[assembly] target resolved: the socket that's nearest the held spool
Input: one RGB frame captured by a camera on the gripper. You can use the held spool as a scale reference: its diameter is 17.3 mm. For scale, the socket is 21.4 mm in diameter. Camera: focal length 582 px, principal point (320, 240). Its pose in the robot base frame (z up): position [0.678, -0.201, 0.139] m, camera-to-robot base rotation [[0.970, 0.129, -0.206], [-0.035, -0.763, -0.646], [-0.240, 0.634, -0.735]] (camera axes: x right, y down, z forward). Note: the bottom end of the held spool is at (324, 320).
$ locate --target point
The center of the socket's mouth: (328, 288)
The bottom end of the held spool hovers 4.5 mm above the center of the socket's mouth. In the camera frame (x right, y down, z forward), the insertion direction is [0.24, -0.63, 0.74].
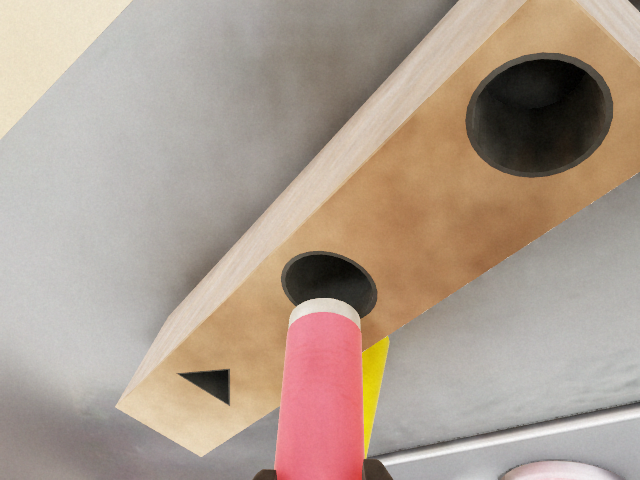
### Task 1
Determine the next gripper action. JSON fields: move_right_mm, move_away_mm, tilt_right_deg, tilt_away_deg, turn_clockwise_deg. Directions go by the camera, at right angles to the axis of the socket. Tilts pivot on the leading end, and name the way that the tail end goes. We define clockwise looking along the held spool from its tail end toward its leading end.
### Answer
{"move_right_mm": -1.5, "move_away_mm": -6.2, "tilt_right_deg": -12, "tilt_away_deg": 2, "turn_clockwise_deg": 0}
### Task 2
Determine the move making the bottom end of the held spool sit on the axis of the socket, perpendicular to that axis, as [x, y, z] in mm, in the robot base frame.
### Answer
[0.0, 6.4, 0.0]
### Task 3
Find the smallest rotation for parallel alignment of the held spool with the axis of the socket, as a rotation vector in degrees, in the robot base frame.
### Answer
[-1, -12, 0]
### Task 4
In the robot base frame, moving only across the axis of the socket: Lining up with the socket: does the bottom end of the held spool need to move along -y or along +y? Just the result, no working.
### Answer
+y
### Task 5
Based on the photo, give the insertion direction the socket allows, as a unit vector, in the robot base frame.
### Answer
[0.00, 0.00, -1.00]
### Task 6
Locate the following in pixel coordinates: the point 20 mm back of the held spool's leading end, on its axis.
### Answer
(322, 392)
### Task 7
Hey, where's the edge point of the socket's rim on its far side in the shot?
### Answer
(319, 316)
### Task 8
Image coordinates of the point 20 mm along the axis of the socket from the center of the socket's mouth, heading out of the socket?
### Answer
(306, 354)
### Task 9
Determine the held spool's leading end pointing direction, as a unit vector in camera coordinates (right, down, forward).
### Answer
[0.03, -0.66, 0.75]
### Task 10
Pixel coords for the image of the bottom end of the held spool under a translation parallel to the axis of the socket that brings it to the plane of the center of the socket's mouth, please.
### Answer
(329, 307)
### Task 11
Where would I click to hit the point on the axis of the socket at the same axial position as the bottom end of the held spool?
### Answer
(323, 302)
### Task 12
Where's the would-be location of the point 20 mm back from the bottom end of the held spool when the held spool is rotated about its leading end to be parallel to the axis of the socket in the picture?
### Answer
(303, 389)
